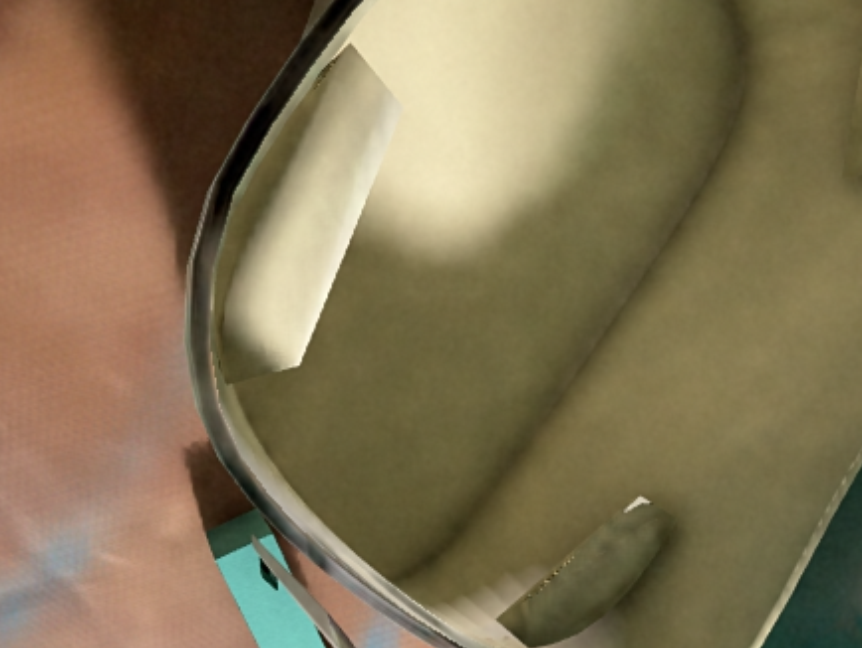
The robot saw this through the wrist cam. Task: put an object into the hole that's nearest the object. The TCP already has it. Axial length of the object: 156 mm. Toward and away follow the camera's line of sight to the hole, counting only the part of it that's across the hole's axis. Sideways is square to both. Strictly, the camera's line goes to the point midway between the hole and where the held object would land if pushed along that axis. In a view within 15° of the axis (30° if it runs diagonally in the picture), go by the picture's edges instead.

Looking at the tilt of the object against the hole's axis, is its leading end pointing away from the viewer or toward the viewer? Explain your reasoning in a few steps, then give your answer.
Leading end at (256, 545)
50 mm back along its center line: (289, 587)
If it were straight, that would be at (287, 603)
The difference has a component of 13.3 px toward the viewer
At about 4.35 px/mm, that's 13.3 / 4.35 = 3.1 mm
Its tail end leans asin(3.1 / 50) = 4° that way, so its leading end points away from the viewer
So: away

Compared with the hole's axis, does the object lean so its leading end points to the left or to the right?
left

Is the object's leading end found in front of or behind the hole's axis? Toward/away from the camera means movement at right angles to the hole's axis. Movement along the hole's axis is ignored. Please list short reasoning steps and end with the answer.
Leading end at (256, 545), hole at (268, 572)
Gap along the axis ≈ 4.1 mm
Pushed straight in, it lands at (254, 541)
Its miss has a component of 34.5 px toward the viewer
Scale that way ≈ 3.55 px/mm
Offset = 34.5 / 3.55 = 9.7 mm
So: in front

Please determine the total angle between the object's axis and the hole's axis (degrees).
4°
